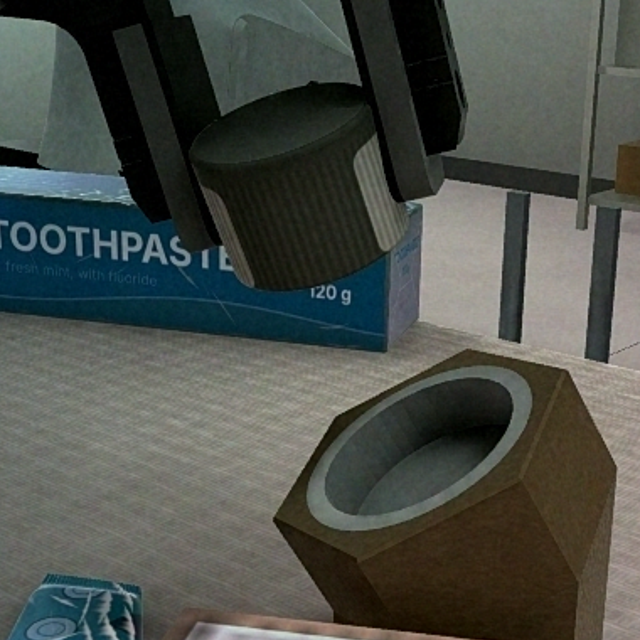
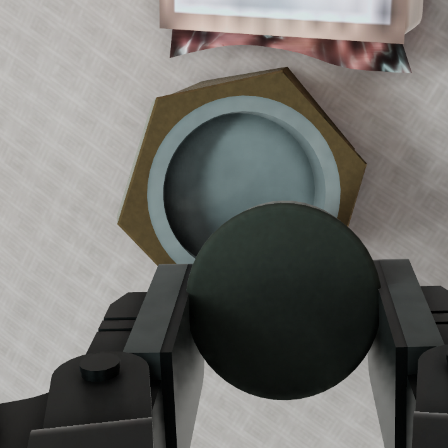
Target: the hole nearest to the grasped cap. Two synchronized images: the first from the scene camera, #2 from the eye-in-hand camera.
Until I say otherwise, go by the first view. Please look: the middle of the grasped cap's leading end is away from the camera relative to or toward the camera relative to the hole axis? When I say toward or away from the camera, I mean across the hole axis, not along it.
away

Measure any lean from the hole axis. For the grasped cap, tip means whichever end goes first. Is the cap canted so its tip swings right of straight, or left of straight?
Left

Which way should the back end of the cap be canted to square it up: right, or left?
It should be canted left.

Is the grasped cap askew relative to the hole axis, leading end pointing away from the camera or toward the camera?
away

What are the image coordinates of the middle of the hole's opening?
(417, 443)

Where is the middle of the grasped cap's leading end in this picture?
(322, 245)

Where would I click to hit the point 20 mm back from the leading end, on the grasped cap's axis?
(284, 137)

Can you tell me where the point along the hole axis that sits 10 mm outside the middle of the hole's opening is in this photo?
(390, 397)

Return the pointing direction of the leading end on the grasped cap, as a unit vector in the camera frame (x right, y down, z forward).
[0.26, 0.82, 0.51]

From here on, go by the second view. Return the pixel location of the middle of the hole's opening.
(245, 193)

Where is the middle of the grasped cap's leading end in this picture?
(284, 285)

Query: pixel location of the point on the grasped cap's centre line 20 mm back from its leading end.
(283, 299)

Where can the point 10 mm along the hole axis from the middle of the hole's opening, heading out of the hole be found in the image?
(252, 195)

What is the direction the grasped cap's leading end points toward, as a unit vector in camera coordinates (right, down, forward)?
[0.01, 0.03, 1.00]

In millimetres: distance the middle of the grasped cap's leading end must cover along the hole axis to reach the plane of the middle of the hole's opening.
33.6 mm

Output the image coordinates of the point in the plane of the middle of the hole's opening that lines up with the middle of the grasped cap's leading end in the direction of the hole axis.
(255, 261)

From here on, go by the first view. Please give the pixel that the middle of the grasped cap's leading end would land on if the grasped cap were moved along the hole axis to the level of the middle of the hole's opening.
(412, 400)

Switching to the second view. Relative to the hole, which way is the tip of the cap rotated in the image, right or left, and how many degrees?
Right, 11 degrees

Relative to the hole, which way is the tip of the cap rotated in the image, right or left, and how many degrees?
Right, 11 degrees
